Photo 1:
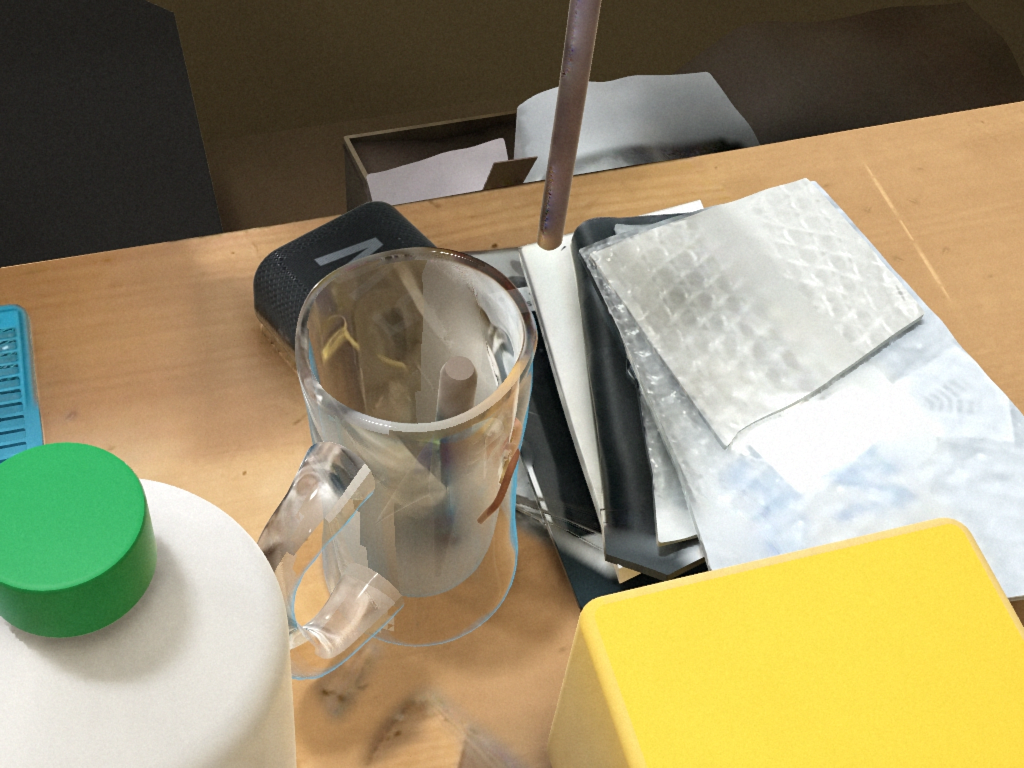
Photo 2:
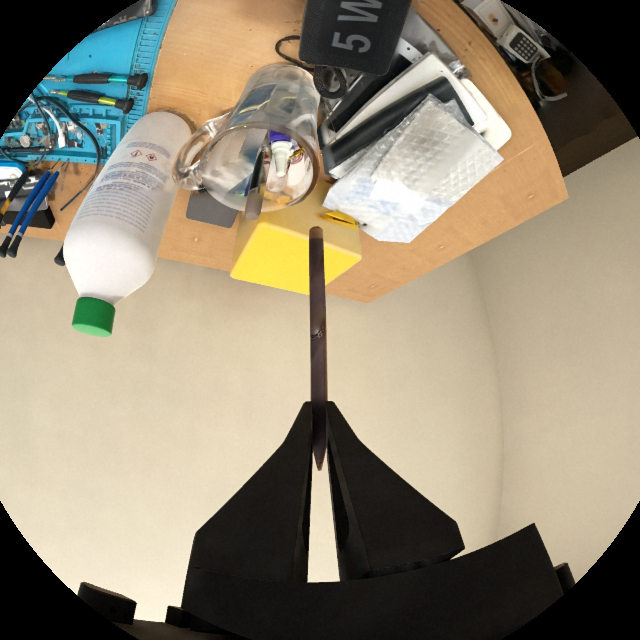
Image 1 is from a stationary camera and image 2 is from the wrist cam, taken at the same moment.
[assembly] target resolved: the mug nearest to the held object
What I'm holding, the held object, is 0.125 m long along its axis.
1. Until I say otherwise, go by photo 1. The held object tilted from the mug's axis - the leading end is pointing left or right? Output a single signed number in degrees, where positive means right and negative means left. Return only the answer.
0
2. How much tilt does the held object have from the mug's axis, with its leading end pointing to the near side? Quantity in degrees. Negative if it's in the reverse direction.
-1
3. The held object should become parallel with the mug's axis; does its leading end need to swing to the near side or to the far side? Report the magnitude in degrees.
near side, 1°
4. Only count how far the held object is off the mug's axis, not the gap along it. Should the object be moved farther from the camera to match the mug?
No
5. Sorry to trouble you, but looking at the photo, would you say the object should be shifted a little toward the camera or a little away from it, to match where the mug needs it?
toward
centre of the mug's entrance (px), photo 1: (415,334)
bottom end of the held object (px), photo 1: (548,243)
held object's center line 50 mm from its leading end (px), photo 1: (568,110)
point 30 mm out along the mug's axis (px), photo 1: (416,267)
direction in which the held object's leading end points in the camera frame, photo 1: [-0.07, 0.58, 0.81]
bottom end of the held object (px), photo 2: (316,229)
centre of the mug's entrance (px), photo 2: (257,174)
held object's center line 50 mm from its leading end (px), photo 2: (317,311)
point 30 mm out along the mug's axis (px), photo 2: (250,210)
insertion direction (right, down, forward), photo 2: [-0.03, -0.94, 0.33]
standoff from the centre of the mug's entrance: 29.3 mm
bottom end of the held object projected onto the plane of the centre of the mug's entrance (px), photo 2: (315,194)
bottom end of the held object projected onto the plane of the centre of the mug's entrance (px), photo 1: (539,309)
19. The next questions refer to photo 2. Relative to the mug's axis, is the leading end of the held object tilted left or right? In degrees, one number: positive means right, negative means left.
0
